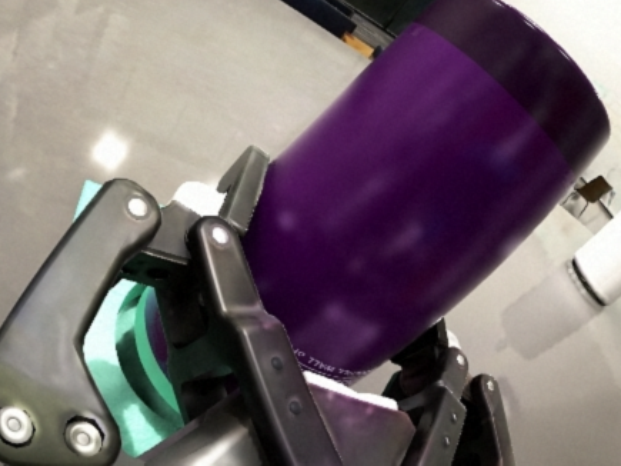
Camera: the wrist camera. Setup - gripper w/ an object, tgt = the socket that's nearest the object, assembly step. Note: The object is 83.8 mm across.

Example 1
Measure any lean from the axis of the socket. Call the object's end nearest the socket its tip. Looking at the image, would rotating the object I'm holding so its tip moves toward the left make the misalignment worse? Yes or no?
Yes
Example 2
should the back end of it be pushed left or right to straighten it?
left
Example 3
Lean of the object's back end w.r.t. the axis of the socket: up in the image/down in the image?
Up
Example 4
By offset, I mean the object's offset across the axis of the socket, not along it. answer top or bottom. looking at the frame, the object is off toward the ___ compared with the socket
bottom
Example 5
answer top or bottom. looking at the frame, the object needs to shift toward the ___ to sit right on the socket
top
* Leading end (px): [224, 348]
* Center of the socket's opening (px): [208, 345]
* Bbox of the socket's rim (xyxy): [114, 265, 290, 435]
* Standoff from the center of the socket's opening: 9.0 mm
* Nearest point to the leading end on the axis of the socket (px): [215, 338]
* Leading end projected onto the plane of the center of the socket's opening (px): [216, 354]
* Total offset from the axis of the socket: 5.6 mm
